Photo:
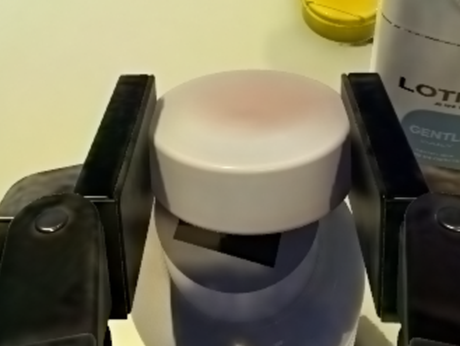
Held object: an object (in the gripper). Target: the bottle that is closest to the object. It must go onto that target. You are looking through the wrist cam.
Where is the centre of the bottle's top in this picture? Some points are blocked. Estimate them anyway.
(236, 202)
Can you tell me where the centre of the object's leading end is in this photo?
(250, 167)
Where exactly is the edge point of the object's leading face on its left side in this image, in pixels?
(149, 174)
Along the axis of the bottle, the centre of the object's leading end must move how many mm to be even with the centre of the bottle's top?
13.0 mm
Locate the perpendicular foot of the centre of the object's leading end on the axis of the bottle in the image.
(232, 170)
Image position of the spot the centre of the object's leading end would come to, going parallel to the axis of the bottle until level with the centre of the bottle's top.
(253, 199)
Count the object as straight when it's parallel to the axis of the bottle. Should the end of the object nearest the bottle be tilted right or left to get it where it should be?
right
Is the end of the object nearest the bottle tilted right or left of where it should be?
left
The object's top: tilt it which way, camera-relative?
Toward the camera.
